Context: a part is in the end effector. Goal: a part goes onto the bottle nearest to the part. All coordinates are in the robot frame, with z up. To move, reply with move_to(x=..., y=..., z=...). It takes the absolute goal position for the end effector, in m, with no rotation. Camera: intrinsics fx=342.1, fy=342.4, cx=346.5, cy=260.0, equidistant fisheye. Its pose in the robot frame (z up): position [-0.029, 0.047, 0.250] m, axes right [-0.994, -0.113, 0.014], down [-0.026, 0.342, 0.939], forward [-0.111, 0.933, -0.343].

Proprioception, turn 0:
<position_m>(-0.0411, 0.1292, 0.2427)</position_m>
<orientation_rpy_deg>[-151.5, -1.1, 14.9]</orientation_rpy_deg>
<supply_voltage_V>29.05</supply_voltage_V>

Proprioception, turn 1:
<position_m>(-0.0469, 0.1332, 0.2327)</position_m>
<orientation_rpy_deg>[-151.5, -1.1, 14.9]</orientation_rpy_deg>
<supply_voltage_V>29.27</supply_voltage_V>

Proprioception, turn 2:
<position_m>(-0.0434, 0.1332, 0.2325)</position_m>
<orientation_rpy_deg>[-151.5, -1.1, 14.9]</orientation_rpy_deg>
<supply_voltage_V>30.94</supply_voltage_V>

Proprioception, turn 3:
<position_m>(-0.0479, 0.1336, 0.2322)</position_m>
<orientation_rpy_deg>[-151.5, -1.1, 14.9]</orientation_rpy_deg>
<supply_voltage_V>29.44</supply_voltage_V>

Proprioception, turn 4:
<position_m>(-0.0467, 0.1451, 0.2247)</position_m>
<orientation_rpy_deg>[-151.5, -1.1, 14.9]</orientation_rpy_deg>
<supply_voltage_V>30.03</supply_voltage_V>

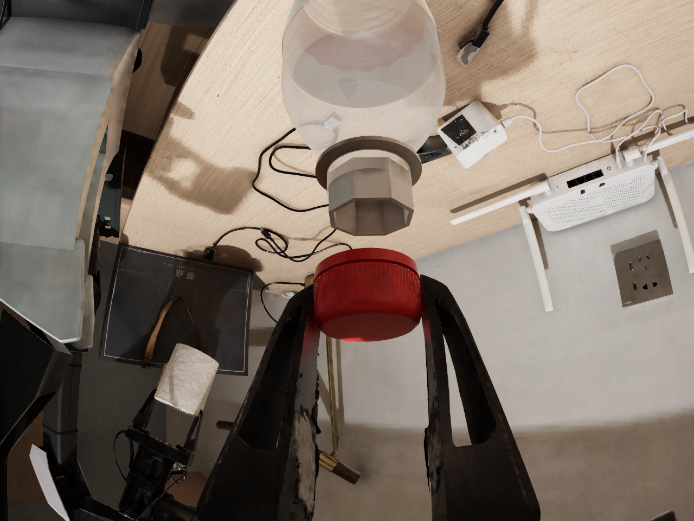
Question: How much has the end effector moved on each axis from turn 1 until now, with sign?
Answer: (0.0002, 0.0119, -0.0080)

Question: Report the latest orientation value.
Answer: [-151.5, -1.1, 14.9]

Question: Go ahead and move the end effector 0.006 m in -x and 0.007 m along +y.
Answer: move_to(x=-0.0527, y=0.1521, z=0.2247)

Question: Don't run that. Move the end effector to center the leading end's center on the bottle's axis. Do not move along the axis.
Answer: move_to(x=-0.0472, y=0.1364, z=0.2247)
